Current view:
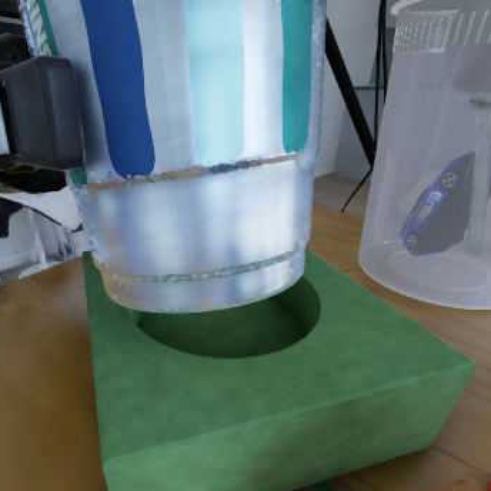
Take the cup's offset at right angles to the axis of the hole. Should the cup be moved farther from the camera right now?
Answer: Yes
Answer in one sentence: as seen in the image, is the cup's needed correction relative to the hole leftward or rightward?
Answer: Its needed correction is rightward.
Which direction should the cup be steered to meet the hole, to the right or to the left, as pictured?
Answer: It should be steered to the right.
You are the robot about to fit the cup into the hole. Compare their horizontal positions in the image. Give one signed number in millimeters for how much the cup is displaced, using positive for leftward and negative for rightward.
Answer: +6.9 mm
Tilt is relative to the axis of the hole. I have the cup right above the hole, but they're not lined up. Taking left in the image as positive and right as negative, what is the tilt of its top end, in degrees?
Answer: 7°
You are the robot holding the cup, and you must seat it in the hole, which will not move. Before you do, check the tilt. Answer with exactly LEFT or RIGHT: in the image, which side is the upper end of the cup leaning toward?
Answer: LEFT
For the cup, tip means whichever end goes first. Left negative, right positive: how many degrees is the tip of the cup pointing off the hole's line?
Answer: 7°
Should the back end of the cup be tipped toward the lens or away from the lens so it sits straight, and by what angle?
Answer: Toward the lens, 12°
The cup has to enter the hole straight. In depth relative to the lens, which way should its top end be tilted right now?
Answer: Toward the lens
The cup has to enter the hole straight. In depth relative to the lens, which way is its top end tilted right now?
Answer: Away from the lens
